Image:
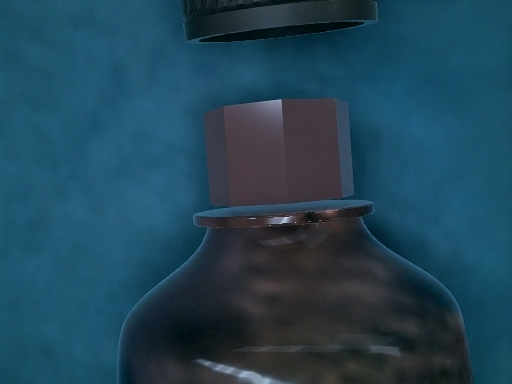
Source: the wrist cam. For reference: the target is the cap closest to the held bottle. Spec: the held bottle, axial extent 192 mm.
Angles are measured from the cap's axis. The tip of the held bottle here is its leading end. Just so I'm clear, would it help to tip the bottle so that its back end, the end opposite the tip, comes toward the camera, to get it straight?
No

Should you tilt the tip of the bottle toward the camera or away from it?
toward

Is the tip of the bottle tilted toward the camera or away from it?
away

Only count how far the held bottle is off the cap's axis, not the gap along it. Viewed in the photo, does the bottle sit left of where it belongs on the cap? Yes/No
Yes

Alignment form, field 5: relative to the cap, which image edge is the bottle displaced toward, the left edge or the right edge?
Left edge
